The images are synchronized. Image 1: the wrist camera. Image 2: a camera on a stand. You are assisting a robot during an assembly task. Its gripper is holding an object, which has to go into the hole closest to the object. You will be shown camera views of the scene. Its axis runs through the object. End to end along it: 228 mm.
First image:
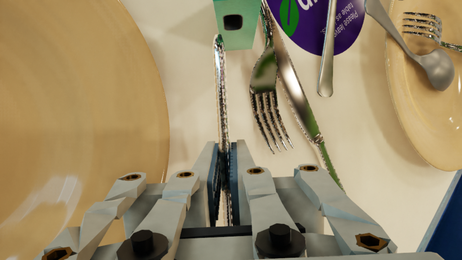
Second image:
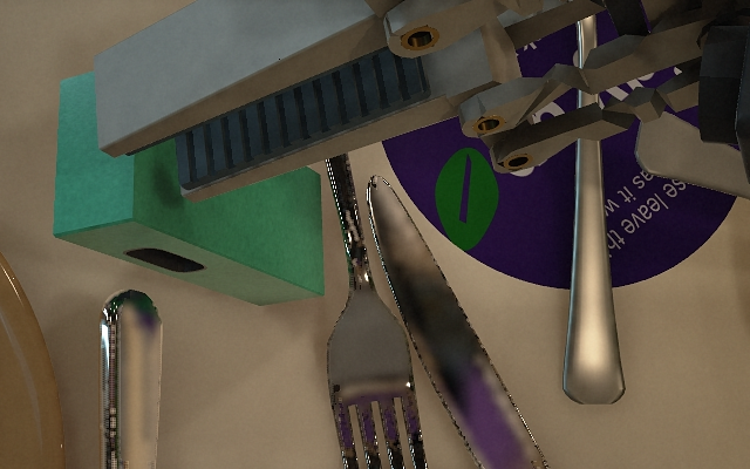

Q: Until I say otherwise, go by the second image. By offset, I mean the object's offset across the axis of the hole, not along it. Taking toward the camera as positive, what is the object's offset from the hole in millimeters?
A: -3 mm

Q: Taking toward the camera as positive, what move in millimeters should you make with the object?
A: 3 mm

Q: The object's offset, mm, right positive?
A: -8 mm
